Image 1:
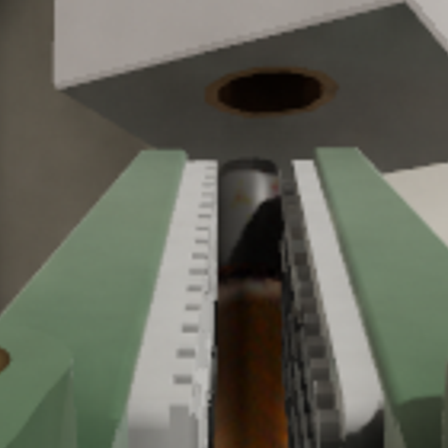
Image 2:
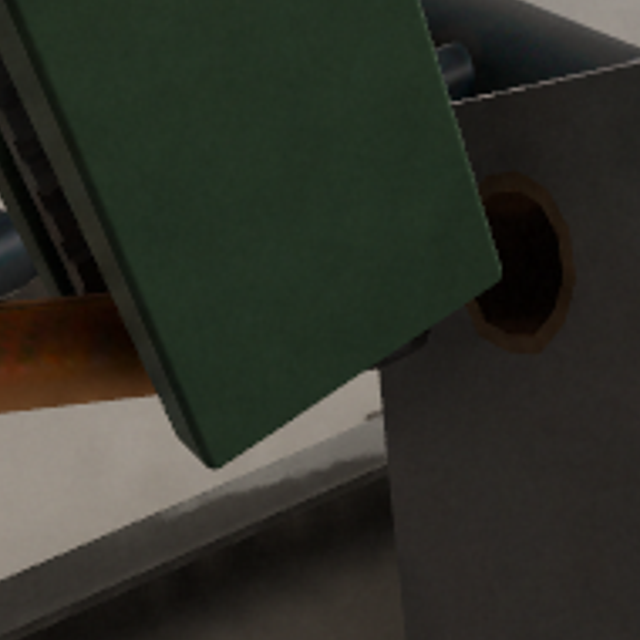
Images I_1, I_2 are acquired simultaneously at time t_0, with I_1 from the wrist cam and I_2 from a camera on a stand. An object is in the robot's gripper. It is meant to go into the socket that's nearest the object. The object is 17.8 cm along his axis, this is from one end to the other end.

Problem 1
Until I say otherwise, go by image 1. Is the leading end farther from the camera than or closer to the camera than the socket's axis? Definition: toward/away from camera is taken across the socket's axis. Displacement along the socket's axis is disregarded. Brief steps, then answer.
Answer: Image 1: leading end at (248, 167), socket at (270, 93)
Image 2: leading end at (407, 315), socket at (512, 264)
Let g be the gap along the axis, d the offset away from image 1's camera, and s the offset to the right in image 1
s ≈ -2.5 mm
In image 1 it looks 7.7 mm out along the axis: 0.92 g + 0.4 d = 7.7
In image 2 it looks 2.9 mm across the axis (down is positive): 0.9 d + 0.43 s = 2.9
Solving: g = 6.4 mm, d = 4.4 mm
Answer: farther
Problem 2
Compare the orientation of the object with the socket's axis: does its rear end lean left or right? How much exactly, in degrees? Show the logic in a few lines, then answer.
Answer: Leading end at (248, 167)
20 mm back along its center line: (248, 350)
If it were straight, that would be at (250, 350)
The difference has a component of 1.8 px left
At about 9.59 px/mm, that's 1.8 / 9.59 = 0.2 mm
Its rear end leans asin(0.2 / 20) = 1° that way, so its leading end points right
Answer: 1 deg left
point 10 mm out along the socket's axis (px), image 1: (272, 184)
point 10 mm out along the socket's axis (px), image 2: (394, 274)
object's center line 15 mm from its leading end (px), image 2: (221, 332)
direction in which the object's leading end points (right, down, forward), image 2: [0.84, -0.02, 0.54]
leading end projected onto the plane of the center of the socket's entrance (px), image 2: (482, 307)
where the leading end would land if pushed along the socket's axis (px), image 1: (247, 110)
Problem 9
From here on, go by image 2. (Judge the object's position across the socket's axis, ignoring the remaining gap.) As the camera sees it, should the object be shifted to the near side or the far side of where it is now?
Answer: the near side
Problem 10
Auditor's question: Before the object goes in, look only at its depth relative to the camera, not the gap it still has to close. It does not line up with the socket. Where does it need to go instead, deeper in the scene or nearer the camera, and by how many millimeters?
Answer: Nearer the camera, 4.1 mm
